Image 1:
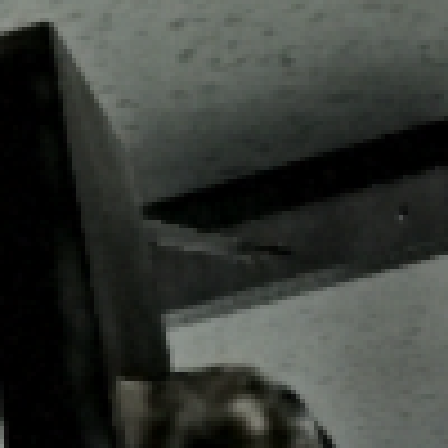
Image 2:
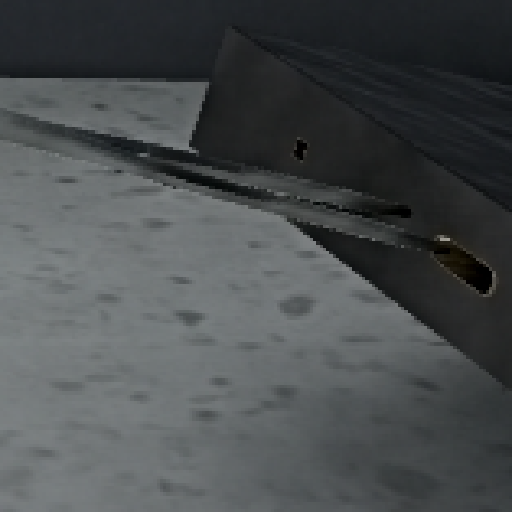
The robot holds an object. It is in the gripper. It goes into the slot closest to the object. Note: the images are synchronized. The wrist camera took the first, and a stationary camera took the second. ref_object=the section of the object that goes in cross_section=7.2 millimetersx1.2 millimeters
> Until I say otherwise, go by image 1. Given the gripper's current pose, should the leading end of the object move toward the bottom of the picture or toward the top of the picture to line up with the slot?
Up

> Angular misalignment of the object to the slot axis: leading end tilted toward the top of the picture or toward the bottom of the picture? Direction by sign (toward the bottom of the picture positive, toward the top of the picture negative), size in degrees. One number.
-3

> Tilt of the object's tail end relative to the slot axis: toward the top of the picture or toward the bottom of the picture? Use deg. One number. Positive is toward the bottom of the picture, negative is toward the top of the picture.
3

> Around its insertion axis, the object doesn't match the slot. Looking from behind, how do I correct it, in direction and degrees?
Counter-clockwise by 6°

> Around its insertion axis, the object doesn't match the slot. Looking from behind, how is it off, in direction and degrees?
Clockwise by 6°

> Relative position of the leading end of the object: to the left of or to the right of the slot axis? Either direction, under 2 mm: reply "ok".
Right

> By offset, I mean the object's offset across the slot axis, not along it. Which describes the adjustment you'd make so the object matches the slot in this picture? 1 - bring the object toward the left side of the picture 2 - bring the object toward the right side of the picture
1
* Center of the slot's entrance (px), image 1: (257, 253)
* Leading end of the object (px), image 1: (272, 255)
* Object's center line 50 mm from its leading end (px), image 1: (229, 247)
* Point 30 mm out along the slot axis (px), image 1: (232, 236)
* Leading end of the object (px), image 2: (427, 231)
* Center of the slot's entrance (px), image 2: (463, 265)
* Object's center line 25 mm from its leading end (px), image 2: (139, 159)
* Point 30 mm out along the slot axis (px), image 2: (103, 200)
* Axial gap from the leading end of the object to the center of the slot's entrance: 2.2 mm
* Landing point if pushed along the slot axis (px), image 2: (451, 235)
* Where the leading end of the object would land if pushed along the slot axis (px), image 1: (273, 257)

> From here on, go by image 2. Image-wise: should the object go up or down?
Down

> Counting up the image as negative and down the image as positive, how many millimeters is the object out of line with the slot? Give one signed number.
-1.9 mm
